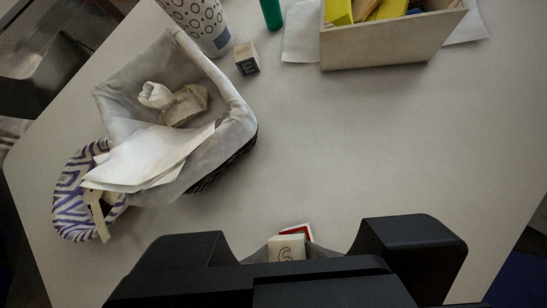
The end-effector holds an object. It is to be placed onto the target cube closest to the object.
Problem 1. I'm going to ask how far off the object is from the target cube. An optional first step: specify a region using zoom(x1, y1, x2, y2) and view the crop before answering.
zoom(260, 200, 360, 300)
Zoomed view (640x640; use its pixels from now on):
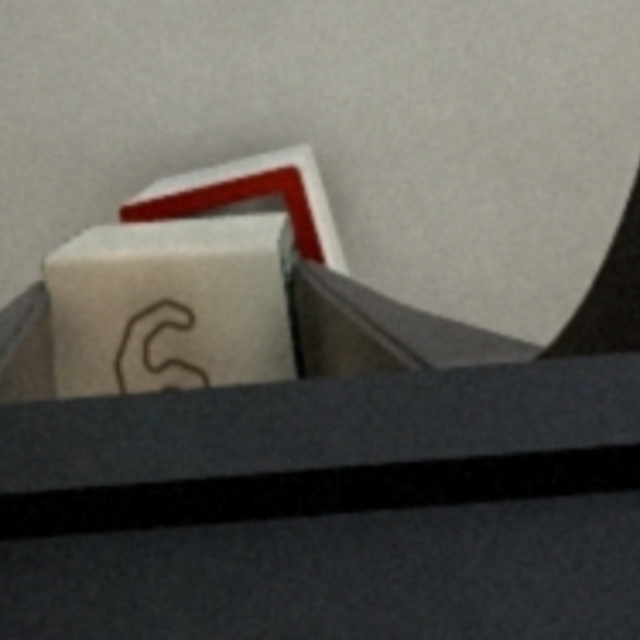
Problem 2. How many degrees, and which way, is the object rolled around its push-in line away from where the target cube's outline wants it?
8° clockwise.
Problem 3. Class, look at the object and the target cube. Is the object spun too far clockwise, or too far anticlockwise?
clockwise
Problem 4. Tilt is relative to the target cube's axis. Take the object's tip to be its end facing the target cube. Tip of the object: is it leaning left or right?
Left.
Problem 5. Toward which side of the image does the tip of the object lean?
Left
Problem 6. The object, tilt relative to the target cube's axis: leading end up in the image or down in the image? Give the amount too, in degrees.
Down, 2°
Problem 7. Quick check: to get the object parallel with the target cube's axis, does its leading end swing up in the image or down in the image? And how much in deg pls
Up, 2°
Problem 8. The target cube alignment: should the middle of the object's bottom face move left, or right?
Right
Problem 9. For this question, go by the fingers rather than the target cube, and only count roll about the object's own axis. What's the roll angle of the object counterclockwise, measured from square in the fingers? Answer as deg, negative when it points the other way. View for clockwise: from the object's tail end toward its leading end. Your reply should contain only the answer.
1
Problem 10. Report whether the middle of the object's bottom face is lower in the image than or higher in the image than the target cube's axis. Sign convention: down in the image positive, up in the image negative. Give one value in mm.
4.0
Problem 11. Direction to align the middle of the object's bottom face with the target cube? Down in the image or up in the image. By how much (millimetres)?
Up, 4.0 mm
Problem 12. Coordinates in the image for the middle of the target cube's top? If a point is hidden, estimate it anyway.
(232, 287)
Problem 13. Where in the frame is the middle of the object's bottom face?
(202, 329)
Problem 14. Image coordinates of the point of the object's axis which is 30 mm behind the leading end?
(172, 385)
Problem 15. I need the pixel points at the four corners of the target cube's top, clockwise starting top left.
(115, 207), (298, 162), (359, 376), (164, 417)
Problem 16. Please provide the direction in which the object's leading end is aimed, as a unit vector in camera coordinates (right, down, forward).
[0.21, 0.29, 0.93]
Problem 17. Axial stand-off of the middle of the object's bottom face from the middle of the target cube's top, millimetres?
Can't tell exactly when looking along the axis: probably 1 to 21 mm. A side view would settle it.
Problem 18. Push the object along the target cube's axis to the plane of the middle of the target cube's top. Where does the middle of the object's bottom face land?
(210, 315)
